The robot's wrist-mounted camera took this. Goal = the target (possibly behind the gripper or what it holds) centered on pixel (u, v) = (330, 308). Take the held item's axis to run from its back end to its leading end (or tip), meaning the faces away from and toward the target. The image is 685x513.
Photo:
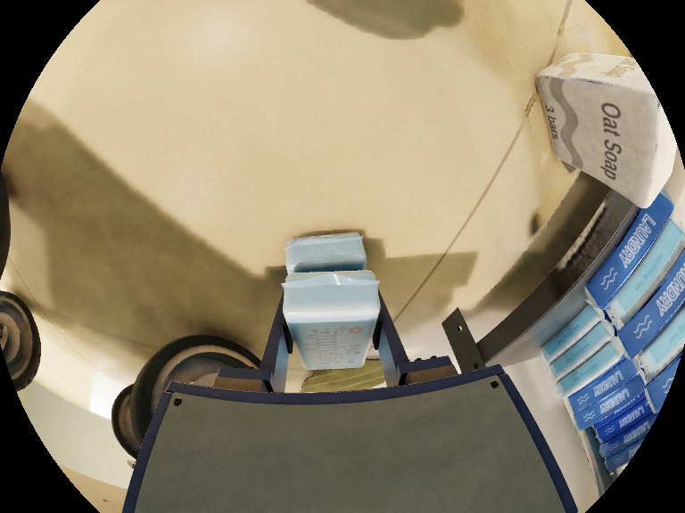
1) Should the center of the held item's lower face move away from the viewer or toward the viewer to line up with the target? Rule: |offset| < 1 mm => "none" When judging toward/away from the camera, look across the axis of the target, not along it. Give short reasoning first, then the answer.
Leading end at (331, 312), target at (330, 308)
Gap along the axis ≈ 5.8 mm
Pushed straight on, it lands at (330, 305)
Its miss has a component of 2.4 px toward the viewer
Scale that way ≈ 0.79 px/mm
Offset = 2.4 / 0.79 = 3.0 mm
=> away
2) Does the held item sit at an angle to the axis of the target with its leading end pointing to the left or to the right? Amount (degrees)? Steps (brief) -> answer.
Leading end at (331, 312)
20 mm back along its center line: (332, 337)
If it were straight, that would be at (334, 336)
The difference has a component of 2.1 px to the left
At about 1.49 px/mm, that's 2.1 / 1.49 = 1.4 mm
Its back end leans asin(1.4 / 20) = 4° that way, so its leading end points to the right
=> right, 4 deg
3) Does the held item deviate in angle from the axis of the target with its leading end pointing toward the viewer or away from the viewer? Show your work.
Leading end at (331, 312)
20 mm back along its center line: (332, 337)
If it were straight, that would be at (334, 336)
The difference has a component of 1.0 px away from the viewer
At about 0.71 px/mm, that's 1.0 / 0.71 = 1.4 mm
Its back end leans asin(1.4 / 20) = 4° that way, so its leading end points toward the viewer
=> toward
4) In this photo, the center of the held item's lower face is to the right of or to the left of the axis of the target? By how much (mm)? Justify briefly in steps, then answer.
Leading end at (331, 312), target at (330, 308)
Gap along the axis ≈ 5.8 mm
Pushed straight on, it lands at (330, 305)
Its miss has a component of 0.0 px to the left
Scale that way ≈ 1.35 px/mm
Offset = 0.0 / 1.35 = 0.0 mm
=> 0.0 mm
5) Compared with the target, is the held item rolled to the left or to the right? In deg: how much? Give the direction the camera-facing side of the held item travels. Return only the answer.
right, 2 deg
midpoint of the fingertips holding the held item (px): (330, 292)
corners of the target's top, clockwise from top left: (287, 267), (365, 258), (360, 334), (307, 341)
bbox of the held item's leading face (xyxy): [287, 268, 372, 339]
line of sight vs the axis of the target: 54 deg
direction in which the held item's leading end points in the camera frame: [-0.07, -0.72, 0.69]
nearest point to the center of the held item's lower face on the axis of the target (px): (331, 314)
